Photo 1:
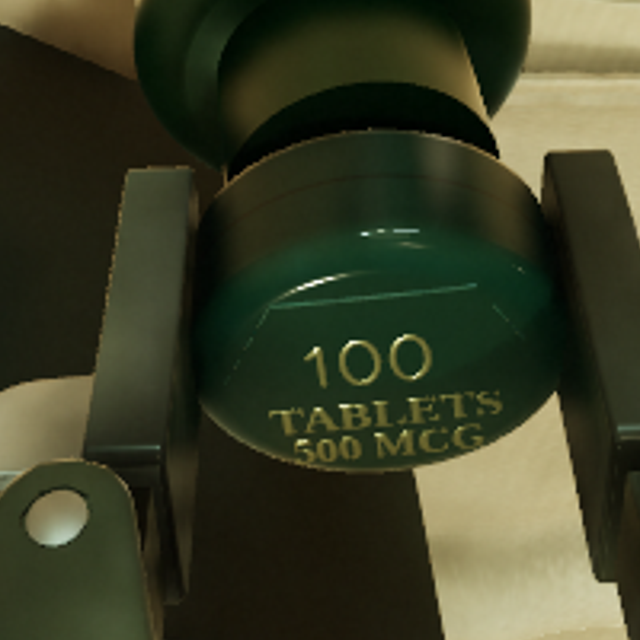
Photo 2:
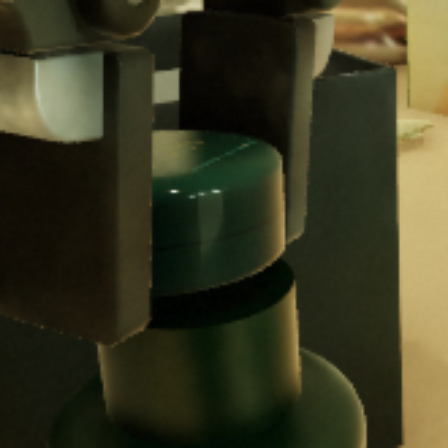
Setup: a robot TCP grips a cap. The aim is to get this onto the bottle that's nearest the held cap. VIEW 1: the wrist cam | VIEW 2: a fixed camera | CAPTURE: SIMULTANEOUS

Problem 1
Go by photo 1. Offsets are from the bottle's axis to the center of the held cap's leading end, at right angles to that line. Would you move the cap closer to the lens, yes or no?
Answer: Yes

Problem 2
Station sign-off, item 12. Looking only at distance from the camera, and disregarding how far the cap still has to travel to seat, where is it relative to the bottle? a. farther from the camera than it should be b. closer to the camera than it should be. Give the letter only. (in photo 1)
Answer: a

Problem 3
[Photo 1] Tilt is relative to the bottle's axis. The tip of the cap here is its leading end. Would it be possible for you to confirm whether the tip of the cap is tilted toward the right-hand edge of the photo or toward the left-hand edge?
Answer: It is tilted toward the right-hand edge.

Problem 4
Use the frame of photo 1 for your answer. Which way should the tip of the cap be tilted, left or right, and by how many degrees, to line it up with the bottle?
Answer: Left, 4 degrees
